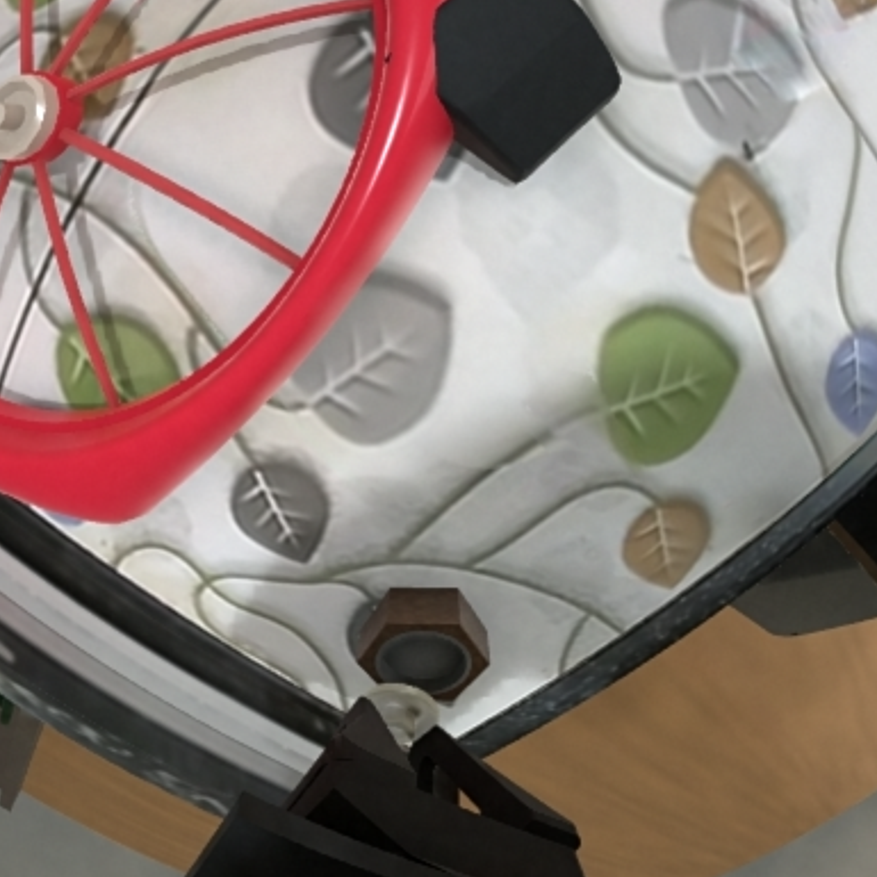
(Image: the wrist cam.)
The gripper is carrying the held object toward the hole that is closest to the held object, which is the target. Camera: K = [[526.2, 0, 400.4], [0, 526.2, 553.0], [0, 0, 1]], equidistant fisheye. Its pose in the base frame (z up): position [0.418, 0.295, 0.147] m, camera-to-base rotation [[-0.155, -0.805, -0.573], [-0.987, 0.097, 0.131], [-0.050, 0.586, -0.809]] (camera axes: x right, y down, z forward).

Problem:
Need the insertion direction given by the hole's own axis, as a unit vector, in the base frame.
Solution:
[0.00, 0.00, -1.00]
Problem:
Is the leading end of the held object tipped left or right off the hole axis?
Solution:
right
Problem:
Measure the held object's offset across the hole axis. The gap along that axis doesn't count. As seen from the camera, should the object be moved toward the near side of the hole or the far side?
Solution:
near
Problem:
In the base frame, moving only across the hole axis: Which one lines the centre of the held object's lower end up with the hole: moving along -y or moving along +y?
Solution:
-y
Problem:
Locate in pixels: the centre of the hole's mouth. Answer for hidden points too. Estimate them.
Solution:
(423, 665)
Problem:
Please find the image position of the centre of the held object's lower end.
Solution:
(398, 709)
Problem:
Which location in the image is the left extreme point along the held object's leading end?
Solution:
(358, 704)
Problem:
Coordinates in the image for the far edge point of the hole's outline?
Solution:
(421, 692)
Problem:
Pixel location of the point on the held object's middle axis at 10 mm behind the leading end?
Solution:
(394, 731)
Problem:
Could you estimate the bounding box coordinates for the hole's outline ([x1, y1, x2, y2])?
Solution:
[380, 634, 466, 692]
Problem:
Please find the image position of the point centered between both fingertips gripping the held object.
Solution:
(390, 722)
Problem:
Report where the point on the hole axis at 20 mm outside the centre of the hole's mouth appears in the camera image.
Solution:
(422, 709)
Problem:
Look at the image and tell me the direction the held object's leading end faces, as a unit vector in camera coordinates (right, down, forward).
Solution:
[0.14, -0.54, 0.83]
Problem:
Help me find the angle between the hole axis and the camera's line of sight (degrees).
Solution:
48
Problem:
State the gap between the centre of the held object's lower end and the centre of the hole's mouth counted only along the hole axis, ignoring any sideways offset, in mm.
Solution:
11.8
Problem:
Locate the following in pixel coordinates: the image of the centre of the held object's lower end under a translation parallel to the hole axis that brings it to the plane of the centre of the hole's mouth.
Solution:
(400, 685)
